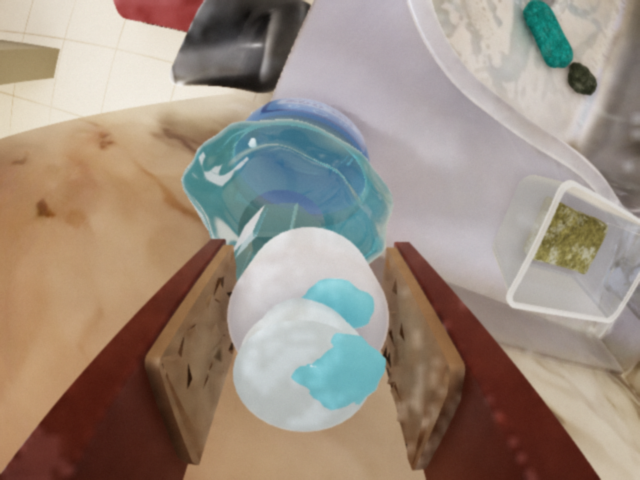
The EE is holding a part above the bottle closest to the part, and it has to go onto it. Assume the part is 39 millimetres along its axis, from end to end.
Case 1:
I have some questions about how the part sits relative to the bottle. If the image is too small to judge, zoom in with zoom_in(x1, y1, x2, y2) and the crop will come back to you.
zoom_in(190, 110, 560, 480)
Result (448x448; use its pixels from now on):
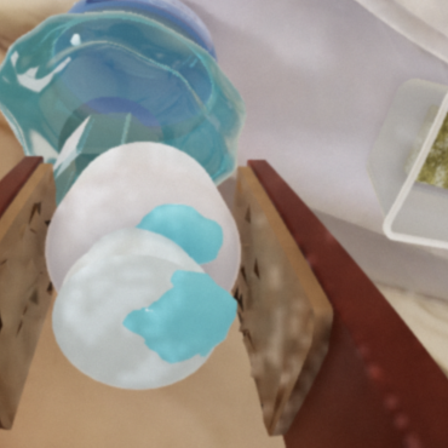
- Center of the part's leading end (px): [144, 218]
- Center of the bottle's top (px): [104, 197]
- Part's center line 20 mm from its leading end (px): [142, 260]
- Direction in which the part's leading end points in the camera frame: [-0.02, -0.18, 0.98]
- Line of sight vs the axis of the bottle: 33.1°
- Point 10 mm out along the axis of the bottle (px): [98, 224]
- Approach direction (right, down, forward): [0.00, -0.45, 0.90]
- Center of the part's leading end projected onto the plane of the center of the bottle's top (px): [145, 199]
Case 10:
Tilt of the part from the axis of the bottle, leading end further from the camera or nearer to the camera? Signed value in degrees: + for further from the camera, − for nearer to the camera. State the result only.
16.0
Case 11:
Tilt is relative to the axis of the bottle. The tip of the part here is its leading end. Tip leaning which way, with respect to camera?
Away from the camera.
